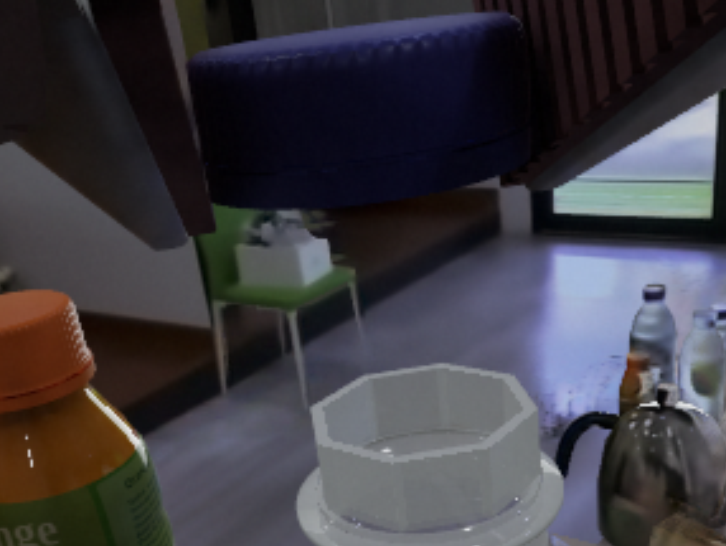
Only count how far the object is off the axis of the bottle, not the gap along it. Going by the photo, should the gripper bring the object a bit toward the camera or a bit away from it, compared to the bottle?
A bit away from the camera, 3.2 mm.

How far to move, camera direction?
3.2 mm away from the camera.

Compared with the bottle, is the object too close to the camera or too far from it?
Too close

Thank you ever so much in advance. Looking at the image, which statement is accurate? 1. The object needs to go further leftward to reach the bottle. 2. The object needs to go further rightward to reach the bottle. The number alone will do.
2

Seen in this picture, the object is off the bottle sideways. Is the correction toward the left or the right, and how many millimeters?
Toward the right, 3.1 mm
